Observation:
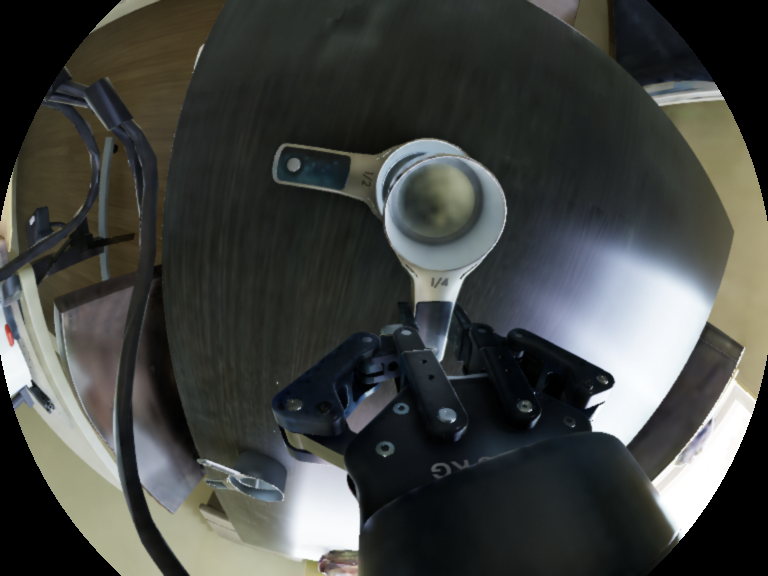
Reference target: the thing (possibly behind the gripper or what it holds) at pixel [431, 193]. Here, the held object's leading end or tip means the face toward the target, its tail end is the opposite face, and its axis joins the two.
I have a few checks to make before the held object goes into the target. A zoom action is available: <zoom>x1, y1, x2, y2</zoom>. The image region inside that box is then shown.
<zoom>350, 110, 540, 300</zoom>
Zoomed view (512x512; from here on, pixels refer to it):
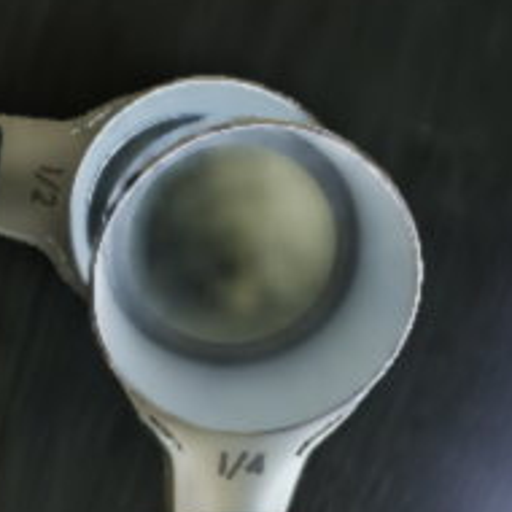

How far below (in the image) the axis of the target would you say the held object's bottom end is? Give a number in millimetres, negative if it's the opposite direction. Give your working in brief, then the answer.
Leading end at (233, 246), target at (218, 224)
Gap along the axis ≈ 28.5 mm
Pushed straight in, it lands at (208, 241)
Its miss has a component of 17.6 px toward the bottom of the picture
Scale that way ≈ 4.13 px/mm
Offset = 17.6 / 4.13 = 4.3 mm
Answer: 4.3

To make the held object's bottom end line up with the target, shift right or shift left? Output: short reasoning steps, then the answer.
Leading end at (233, 246), target at (218, 224)
Gap along the axis ≈ 28.5 mm
Pushed straight in, it lands at (208, 241)
Its miss has a component of 9.5 px left
Scale that way ≈ 4.13 px/mm
Offset = 9.5 / 4.13 = 2.3 mm
Answer: right

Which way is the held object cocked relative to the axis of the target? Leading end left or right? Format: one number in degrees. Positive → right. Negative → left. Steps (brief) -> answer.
Leading end at (233, 246)
20 mm back along its center line: (255, 280)
If it were straight, that would be at (257, 251)
The difference has a component of 0.6 px left
At about 5.54 px/mm, that's 0.6 / 5.54 = 0.1 mm
Its tail end leans asin(0.1 / 20) = 0° that way
Answer: 0

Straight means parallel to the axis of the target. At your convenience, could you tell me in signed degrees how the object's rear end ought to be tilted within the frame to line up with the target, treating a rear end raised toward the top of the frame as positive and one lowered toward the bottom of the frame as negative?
+15°

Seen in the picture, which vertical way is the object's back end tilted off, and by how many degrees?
Down, 15°
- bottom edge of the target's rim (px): (214, 366)
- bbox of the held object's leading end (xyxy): [101, 115, 359, 363]
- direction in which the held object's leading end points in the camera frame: [-0.01, -0.58, 0.81]
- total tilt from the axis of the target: 15 degrees
